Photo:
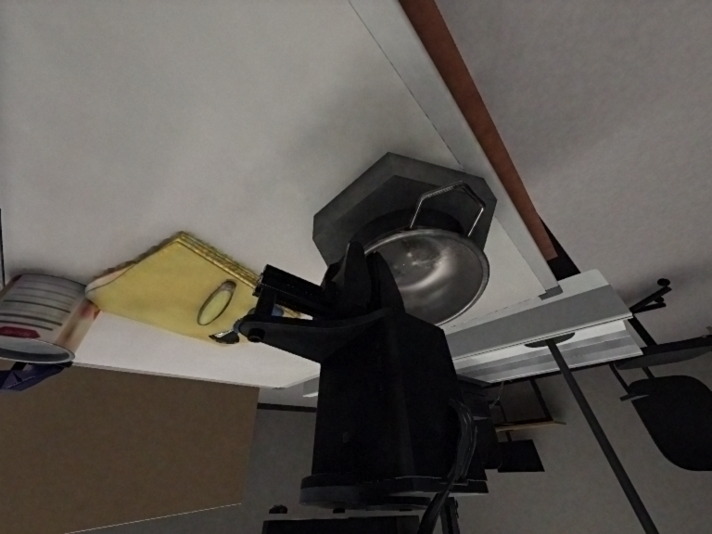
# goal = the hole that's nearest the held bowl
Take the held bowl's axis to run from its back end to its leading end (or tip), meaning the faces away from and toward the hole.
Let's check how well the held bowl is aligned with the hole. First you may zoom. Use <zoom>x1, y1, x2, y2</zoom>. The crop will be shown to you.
<zoom>290, 110, 510, 330</zoom>
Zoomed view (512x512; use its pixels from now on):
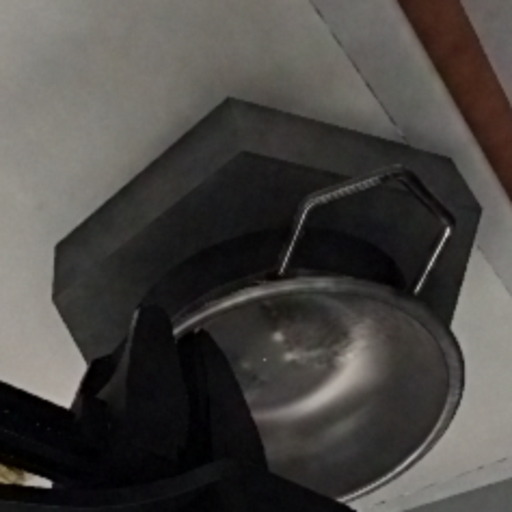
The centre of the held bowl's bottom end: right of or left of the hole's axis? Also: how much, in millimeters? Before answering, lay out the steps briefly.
Leading end at [265, 356], hole at [265, 335]
Gap along the axis ≈ 4.7 mm
Pushed straight in, it lands at [262, 345]
Its miss has a component of 4.9 px left
Scale that way ≈ 3.15 px/mm
Offset = 4.9 / 3.15 = 1.6 mm
=> 1.6 mm left
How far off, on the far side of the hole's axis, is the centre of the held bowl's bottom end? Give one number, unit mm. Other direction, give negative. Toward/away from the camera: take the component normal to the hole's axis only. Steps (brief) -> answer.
Leading end at [265, 356], hole at [265, 335]
Gap along the axis ≈ 4.7 mm
Pushed straight in, it lands at [262, 345]
Its miss has a component of 9.3 px away from the camera
Scale that way ≈ 1.89 px/mm
Offset = 9.3 / 1.89 = 4.9 mm
=> 4.9
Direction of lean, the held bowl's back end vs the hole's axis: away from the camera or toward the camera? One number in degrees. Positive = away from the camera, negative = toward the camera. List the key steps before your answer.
If it were straight, the held bowl would be seen about 54° from end-on
It's seen about 44° from end-on
Its back end leans 54 - 44 = 10° toward the camera, so its leading end points away from the camera
=> -10
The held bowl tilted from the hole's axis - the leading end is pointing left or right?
left
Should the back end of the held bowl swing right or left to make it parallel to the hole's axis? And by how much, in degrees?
3° left
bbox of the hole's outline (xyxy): [129, 227, 408, 409]
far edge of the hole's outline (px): [281, 405]
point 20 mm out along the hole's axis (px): [277, 386]
